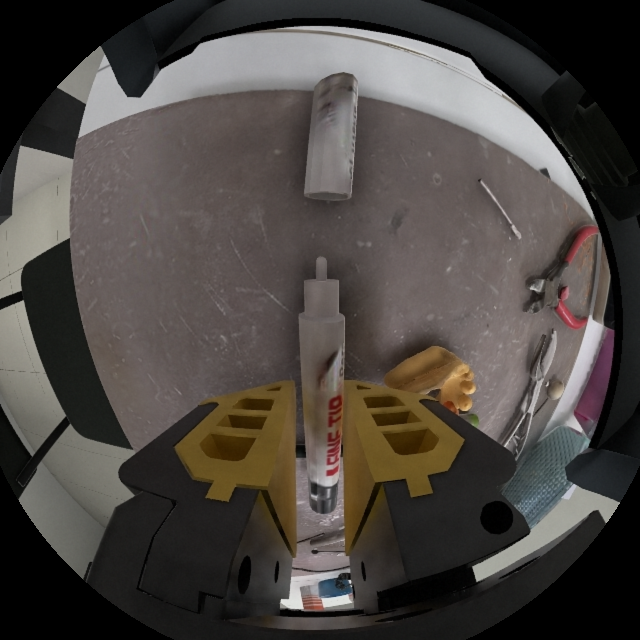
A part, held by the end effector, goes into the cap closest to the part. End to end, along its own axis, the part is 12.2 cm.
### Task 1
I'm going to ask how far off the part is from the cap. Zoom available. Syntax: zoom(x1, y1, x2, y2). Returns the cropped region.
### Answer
zoom(190, 160, 410, 380)
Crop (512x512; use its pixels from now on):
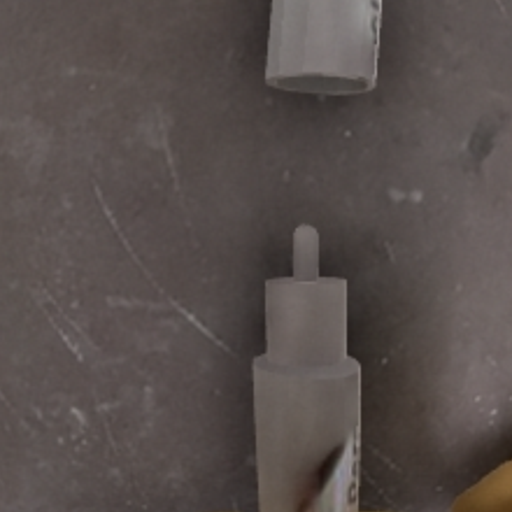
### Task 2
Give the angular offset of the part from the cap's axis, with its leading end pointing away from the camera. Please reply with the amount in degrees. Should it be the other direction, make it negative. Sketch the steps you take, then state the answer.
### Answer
Leading end at (305, 224)
30 mm back along its center line: (307, 436)
If it were straight, that would be at (288, 430)
The difference has a component of 6.0 px nearer to the camera
At about 2.85 px/mm, that's 6.0 / 2.85 = 2.1 mm
Its rear end leans asin(2.1 / 30) = 4° that way, so its leading end points further from the camera
Final answer: 4
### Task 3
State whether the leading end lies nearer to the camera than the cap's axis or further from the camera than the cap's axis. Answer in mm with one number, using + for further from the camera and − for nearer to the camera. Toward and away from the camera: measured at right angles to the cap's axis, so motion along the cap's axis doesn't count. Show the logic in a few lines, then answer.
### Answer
Leading end at (305, 224), cap at (320, 83)
Gap along the axis ≈ 19.8 mm
Pushed straight in, it lands at (317, 79)
Its miss has a component of 4.0 px nearer to the camera
Scale that way ≈ 1.38 px/mm
Offset = 4.0 / 1.38 = 2.9 mm
Final answer: -2.9
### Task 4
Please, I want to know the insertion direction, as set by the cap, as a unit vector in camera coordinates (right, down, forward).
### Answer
[0.08, -0.95, -0.32]
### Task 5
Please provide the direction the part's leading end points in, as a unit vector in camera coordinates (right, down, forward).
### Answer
[-0.01, -0.97, -0.25]
